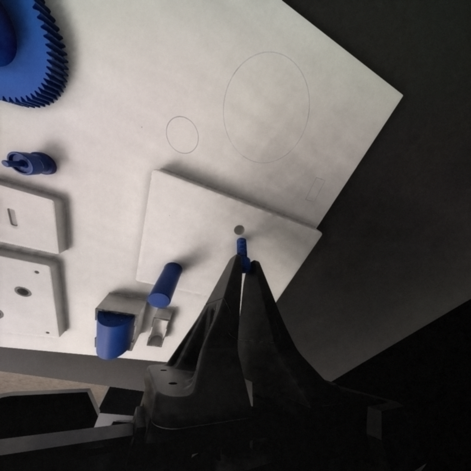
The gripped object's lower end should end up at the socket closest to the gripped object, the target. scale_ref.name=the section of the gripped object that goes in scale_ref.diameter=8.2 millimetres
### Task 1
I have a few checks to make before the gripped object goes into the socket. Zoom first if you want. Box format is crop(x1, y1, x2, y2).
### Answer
crop(190, 200, 290, 300)
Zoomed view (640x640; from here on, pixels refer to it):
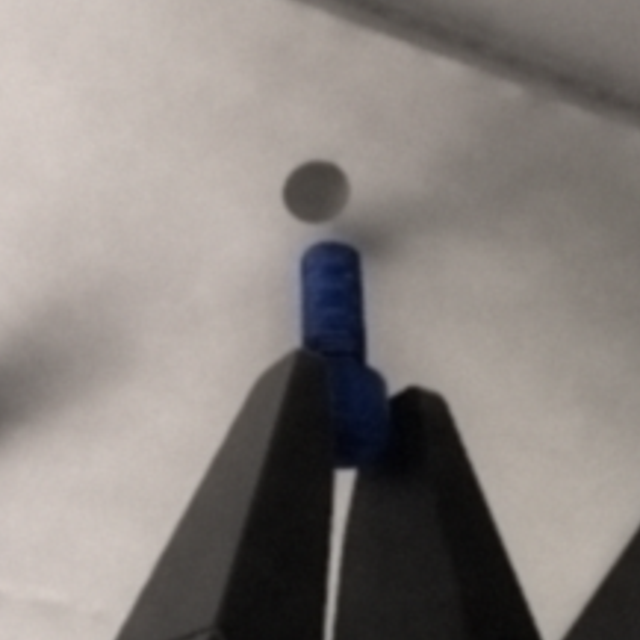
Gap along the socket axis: 0.0026 m
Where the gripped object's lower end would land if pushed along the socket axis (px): [328, 249]
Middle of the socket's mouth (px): [317, 193]
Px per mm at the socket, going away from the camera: 6.8
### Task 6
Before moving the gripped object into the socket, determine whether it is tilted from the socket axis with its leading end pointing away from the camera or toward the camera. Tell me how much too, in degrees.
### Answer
Toward, 21°
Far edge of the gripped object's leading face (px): [337, 276]
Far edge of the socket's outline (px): [325, 222]
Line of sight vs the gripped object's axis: 50°
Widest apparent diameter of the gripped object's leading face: 60 px
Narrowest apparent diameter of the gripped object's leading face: 38 px
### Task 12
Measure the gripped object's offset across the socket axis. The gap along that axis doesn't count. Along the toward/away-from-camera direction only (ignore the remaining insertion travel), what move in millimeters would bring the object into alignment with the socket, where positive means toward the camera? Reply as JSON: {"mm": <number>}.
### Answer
{"mm": 8.8}
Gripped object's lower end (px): [330, 258]
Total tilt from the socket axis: 23°
